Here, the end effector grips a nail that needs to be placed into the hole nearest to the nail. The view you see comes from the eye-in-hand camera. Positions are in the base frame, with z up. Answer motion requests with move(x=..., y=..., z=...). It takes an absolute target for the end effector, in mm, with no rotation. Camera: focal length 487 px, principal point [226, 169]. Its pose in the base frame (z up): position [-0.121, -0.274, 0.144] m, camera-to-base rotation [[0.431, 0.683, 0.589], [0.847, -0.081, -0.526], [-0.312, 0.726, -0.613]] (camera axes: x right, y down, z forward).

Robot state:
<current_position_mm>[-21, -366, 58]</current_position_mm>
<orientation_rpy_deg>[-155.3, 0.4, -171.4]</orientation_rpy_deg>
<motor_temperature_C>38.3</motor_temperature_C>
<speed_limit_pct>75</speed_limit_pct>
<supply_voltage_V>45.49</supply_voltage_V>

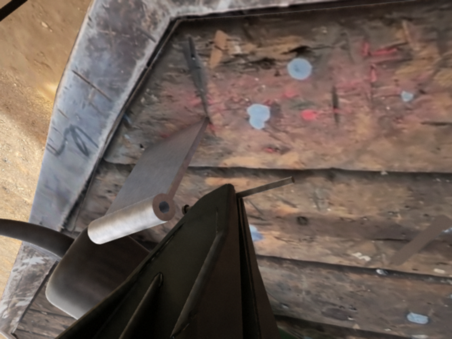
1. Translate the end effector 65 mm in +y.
move(x=-21, y=-301, z=58)
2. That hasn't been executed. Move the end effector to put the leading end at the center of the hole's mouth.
move(x=-16, y=-382, z=52)
